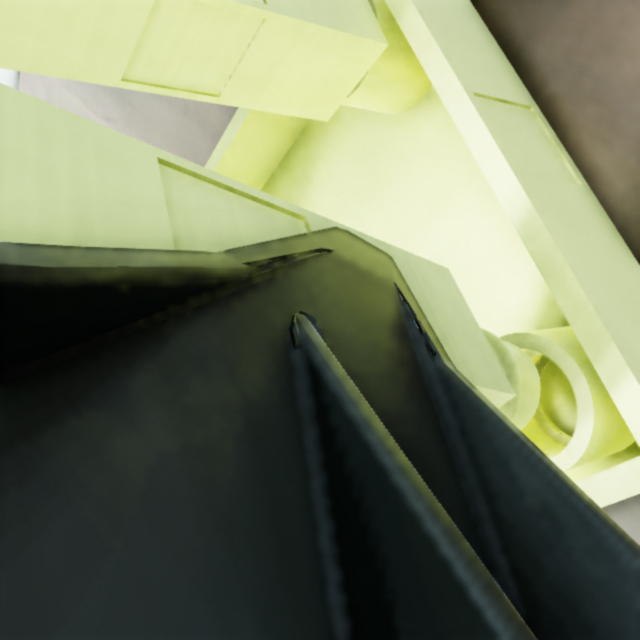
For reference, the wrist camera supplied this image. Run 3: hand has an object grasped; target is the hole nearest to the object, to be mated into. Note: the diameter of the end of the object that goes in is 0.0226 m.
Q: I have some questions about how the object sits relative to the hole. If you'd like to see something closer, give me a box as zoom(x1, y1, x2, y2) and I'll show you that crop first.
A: zoom(360, 270, 640, 550)
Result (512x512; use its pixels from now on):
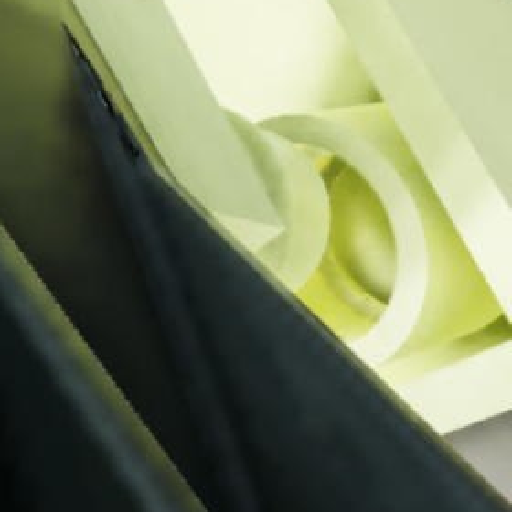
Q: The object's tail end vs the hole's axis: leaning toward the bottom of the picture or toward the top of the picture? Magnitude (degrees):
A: Up, 14.8°
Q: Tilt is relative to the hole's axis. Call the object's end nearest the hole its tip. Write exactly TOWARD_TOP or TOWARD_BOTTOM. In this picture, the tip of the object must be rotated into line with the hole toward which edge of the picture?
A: TOWARD_TOP
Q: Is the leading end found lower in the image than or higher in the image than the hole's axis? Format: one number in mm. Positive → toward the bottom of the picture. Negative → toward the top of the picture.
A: -4.1
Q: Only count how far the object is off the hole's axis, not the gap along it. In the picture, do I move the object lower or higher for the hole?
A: Move it lower in the picture.
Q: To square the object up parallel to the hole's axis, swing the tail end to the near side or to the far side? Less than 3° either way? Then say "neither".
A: Far side
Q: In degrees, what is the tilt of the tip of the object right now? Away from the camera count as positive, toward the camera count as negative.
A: +5.7°
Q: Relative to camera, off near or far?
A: Far
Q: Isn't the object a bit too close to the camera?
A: No
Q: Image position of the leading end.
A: (256, 221)
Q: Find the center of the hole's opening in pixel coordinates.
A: (301, 246)
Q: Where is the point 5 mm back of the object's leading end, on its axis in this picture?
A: (231, 215)
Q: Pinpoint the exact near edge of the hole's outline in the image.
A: (393, 227)
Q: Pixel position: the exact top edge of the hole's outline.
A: (273, 146)
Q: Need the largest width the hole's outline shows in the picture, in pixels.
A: 212 px
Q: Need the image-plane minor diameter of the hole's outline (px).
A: 172 px
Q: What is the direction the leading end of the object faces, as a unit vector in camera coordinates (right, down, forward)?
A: [0.76, 0.21, 0.62]
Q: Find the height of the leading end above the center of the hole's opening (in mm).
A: 5.4 mm
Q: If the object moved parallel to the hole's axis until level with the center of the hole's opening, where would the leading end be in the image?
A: (283, 215)
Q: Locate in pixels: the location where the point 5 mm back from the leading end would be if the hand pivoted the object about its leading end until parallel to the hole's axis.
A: (230, 227)
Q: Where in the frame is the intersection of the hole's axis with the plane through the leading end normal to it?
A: (274, 253)
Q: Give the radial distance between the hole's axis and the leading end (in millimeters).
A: 4.3 mm
